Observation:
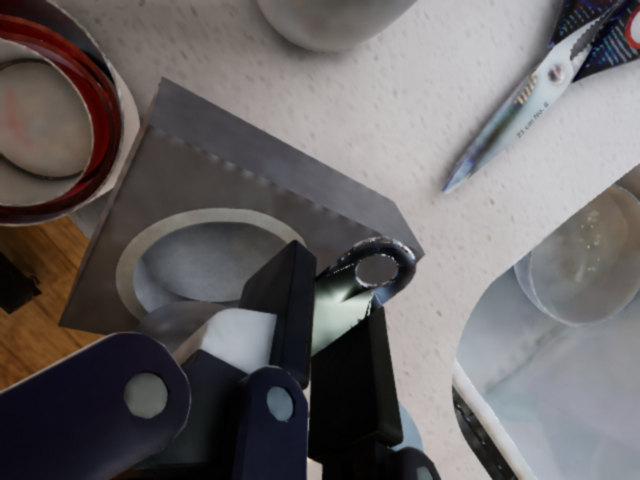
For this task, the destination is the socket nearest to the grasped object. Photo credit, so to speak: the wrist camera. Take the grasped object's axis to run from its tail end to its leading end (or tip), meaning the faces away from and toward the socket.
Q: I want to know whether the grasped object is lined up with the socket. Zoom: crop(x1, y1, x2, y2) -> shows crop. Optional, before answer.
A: crop(50, 120, 360, 430)
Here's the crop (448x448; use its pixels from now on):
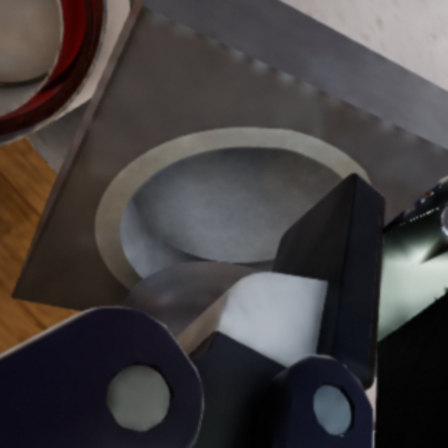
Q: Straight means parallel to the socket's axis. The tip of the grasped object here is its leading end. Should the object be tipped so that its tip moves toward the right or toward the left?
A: Its tip should move toward the left.
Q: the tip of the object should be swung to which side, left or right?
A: left
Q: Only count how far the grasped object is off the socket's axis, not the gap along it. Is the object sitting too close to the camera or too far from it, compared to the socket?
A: Too far
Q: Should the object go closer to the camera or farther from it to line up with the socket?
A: Closer
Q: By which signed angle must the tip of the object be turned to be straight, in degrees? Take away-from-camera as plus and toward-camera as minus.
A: -3°
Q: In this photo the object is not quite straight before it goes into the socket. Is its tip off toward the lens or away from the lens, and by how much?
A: Away from the lens, 3°
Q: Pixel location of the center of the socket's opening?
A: [248, 237]
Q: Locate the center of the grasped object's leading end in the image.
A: [228, 330]
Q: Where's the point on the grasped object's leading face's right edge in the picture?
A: [328, 342]
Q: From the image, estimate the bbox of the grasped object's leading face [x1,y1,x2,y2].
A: [125, 258, 328, 388]
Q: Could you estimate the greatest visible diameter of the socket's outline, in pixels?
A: 241 px
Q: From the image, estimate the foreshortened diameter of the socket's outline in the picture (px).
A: 162 px
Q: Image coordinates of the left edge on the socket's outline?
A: [121, 241]
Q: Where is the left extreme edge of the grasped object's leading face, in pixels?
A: [125, 318]
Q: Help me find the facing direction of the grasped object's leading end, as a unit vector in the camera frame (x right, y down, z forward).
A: [0.02, -0.59, 0.81]
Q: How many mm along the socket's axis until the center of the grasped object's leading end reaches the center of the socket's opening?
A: 7.9 mm
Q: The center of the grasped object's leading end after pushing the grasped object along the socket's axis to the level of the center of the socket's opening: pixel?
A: [228, 305]
